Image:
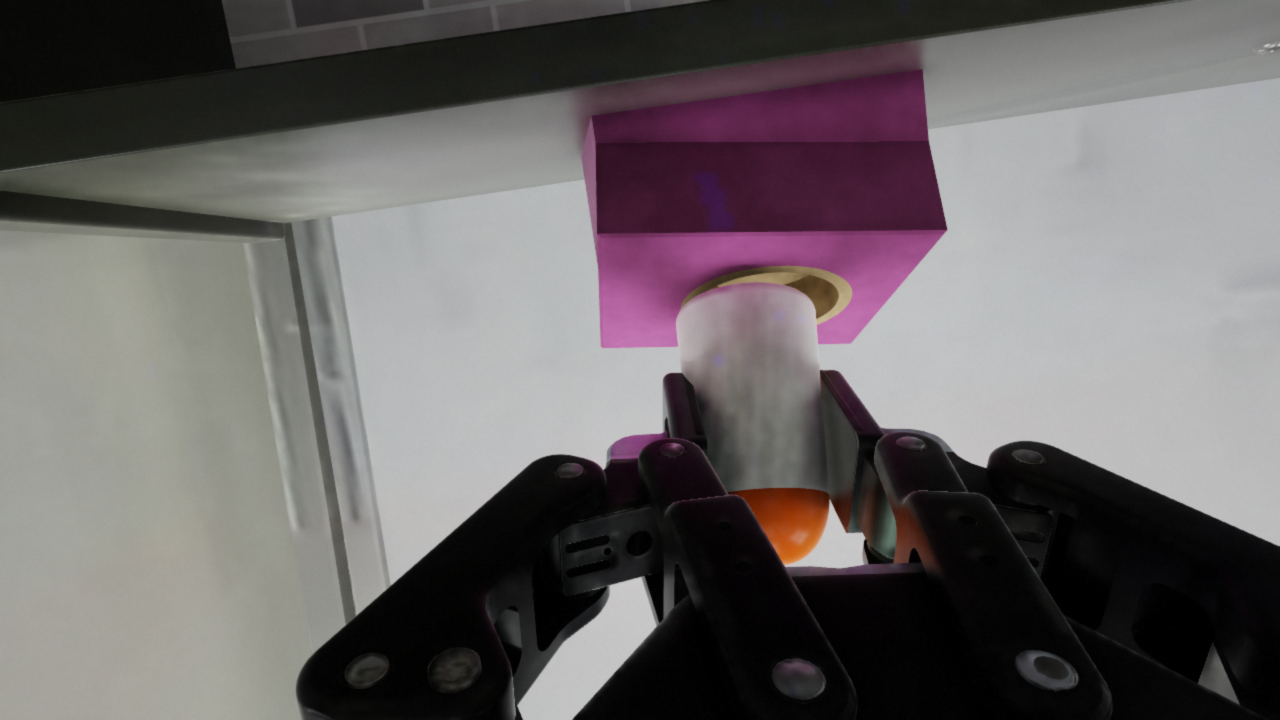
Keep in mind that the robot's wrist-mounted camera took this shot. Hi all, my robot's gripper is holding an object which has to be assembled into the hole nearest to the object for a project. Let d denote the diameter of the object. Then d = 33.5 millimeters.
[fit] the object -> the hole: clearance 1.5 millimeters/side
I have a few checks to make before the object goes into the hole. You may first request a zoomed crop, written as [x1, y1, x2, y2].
[550, 150, 1010, 610]
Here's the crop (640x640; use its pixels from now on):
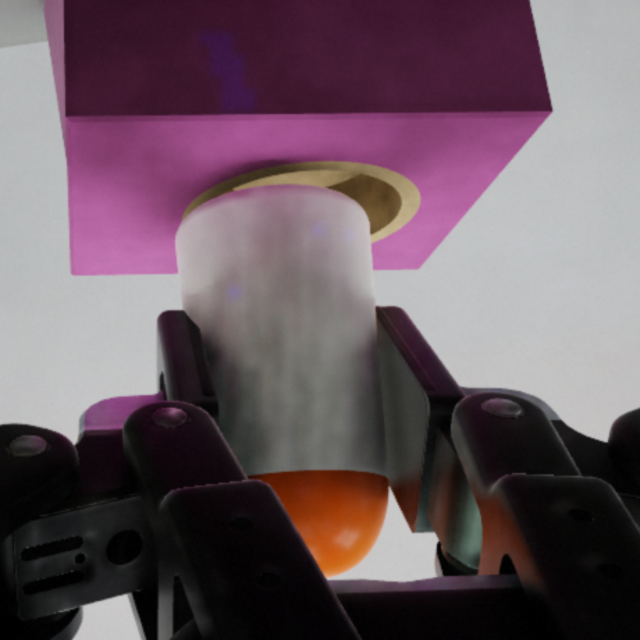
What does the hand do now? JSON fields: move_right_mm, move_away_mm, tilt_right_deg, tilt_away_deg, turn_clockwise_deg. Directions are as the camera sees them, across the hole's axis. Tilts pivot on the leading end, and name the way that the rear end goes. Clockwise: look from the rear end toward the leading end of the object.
{"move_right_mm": 5.2, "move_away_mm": 7.9, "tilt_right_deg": 0, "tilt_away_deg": 1, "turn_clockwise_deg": 0}
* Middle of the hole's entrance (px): (299, 216)
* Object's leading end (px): (269, 221)
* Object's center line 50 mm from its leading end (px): (296, 510)
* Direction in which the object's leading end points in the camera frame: [-0.03, -0.93, 0.36]
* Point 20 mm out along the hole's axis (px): (309, 320)
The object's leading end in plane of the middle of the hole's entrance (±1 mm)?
No
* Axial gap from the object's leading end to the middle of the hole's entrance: 3.8 mm
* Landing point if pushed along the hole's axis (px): (267, 201)
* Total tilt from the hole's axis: 1 deg
